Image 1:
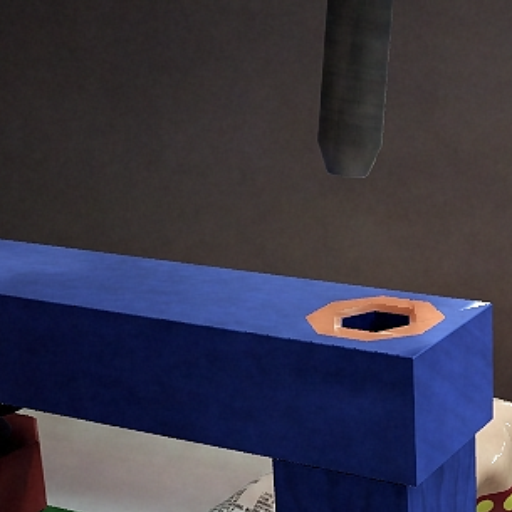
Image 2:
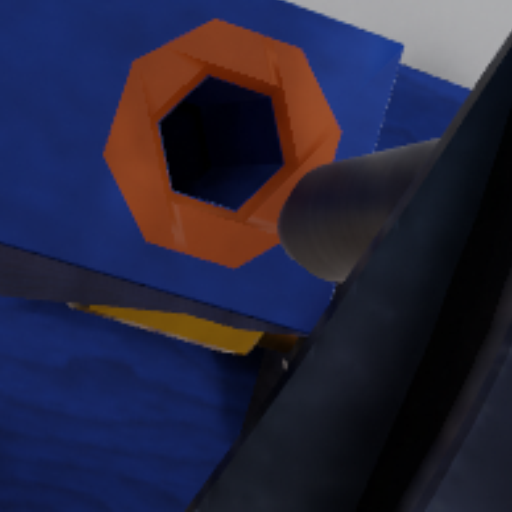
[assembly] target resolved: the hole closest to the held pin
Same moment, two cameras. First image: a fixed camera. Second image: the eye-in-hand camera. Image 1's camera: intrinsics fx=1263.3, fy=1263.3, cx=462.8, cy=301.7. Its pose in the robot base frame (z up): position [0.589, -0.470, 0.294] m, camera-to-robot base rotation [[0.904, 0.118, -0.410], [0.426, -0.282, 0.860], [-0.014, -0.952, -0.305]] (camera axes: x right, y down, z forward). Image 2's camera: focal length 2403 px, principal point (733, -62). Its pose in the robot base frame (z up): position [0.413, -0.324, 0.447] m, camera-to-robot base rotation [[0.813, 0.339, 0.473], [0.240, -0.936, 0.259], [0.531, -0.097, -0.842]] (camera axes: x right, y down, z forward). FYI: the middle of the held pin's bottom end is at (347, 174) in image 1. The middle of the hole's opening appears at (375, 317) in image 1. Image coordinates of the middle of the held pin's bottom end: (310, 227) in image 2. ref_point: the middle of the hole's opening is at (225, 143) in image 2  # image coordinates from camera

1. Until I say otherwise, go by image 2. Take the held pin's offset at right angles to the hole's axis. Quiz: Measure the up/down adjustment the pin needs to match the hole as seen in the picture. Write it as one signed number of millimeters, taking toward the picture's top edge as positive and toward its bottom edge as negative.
+7.8 mm

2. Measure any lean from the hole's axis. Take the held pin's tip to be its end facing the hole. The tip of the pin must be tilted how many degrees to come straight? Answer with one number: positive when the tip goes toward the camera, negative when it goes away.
-6°

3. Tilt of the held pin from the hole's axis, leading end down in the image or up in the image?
Down

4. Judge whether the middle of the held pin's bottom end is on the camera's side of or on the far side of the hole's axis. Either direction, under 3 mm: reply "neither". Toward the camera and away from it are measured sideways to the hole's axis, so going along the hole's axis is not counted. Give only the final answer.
neither

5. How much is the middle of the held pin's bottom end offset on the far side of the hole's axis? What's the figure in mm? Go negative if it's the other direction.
-2.1

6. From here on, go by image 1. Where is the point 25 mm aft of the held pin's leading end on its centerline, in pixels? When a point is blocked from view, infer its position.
(359, 11)

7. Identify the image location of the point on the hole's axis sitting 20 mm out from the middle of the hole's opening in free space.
(371, 201)

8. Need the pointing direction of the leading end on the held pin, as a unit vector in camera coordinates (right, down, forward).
[-0.10, 0.97, 0.23]

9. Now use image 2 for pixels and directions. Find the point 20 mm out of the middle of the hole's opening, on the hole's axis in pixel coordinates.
(305, 137)

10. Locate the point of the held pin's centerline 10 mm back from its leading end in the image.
(367, 216)

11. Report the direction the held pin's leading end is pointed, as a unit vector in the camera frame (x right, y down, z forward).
[-0.61, 0.18, 0.77]

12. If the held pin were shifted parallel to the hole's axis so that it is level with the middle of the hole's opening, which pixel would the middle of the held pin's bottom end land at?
(205, 226)

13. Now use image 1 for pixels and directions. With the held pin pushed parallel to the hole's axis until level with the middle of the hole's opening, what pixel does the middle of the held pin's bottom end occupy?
(354, 332)

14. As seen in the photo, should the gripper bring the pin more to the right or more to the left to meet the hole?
It should bring it more to the right.
